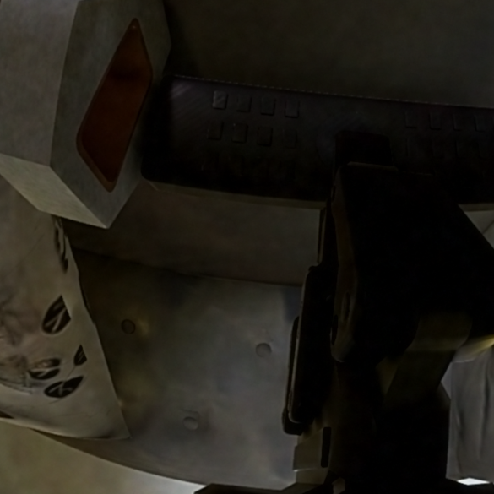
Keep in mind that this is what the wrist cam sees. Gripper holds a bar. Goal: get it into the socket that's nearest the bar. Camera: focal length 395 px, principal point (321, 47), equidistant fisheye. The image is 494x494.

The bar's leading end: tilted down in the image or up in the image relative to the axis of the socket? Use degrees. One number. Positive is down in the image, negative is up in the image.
-1

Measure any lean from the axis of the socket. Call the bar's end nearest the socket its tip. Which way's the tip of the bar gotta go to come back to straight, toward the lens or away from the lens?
Away

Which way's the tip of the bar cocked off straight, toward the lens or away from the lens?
Toward

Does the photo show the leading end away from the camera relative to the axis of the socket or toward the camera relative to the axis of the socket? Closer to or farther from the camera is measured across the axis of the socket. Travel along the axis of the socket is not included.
away

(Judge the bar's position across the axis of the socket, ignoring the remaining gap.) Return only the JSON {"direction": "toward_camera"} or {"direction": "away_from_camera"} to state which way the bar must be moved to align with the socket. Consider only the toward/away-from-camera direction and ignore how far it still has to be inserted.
{"direction": "toward_camera"}

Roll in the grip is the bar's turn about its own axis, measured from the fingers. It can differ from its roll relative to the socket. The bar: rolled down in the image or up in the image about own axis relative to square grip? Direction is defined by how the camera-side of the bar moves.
down

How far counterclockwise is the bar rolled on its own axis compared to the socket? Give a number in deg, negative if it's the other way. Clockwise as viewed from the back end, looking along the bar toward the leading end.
12

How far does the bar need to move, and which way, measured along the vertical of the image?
9.1 mm toward the top

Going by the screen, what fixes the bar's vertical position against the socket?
Bring it higher
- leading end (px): (155, 132)
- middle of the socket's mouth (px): (120, 103)
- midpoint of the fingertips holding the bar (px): (354, 168)
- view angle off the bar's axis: 74°
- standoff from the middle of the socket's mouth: 2.1 mm
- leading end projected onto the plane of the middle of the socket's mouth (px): (151, 131)
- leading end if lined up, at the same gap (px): (126, 103)
